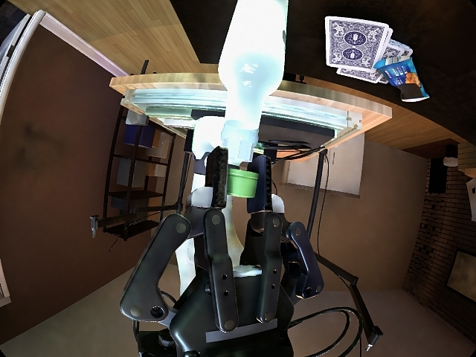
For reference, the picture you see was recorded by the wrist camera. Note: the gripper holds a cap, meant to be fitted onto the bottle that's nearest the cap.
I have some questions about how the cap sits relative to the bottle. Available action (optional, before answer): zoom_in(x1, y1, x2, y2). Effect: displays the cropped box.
zoom_in(200, 120, 300, 220)
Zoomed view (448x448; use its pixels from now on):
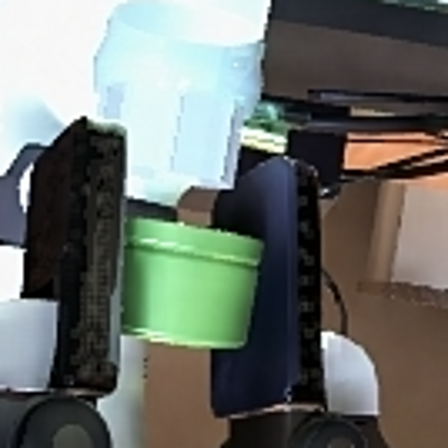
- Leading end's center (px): [171, 226]
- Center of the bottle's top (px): [160, 175]
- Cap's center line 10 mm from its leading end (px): [160, 293]
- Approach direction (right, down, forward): [0.16, -0.99, -0.01]
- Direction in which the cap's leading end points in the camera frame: [0.16, -0.99, 0.00]
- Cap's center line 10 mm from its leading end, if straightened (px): [160, 293]
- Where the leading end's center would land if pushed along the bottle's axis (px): [179, 177]
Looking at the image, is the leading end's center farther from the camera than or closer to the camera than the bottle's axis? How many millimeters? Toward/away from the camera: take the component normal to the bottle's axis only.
Hard to tell from this view: somewhere between 24.0 mm closer and 1.0 mm farther. A closer look or another angle would help.
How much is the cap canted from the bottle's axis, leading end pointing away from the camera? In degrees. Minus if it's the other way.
1
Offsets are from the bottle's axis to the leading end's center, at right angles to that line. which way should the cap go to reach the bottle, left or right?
left
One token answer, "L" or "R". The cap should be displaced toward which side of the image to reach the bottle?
L
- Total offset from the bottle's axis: 4.1 mm
